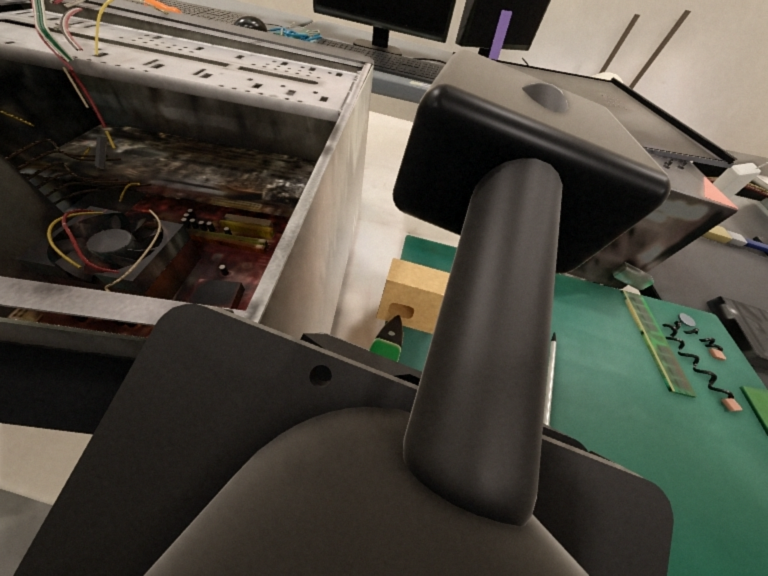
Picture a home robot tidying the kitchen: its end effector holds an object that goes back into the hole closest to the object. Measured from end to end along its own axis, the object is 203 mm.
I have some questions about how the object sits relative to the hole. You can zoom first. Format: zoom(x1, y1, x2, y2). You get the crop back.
zoom(340, 290, 440, 390)
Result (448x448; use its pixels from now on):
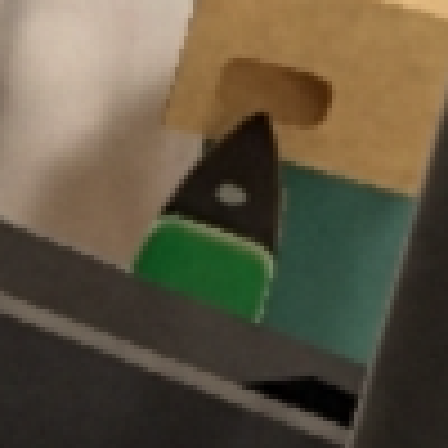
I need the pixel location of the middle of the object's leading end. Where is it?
(262, 118)
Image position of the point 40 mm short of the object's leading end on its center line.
(207, 261)
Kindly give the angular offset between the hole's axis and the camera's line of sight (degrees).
37.2°
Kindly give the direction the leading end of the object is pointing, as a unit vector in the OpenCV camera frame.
[0.27, -0.49, 0.83]
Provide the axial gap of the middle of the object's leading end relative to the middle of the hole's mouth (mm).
1.1 mm
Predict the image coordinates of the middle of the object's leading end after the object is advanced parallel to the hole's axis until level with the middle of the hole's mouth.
(263, 114)
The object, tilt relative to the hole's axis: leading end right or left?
right
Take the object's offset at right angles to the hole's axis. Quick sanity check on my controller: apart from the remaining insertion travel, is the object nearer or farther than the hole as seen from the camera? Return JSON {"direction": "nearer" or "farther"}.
{"direction": "farther"}
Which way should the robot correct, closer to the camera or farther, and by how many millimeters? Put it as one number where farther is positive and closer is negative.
-5.4 mm
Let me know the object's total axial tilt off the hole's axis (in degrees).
7.4°
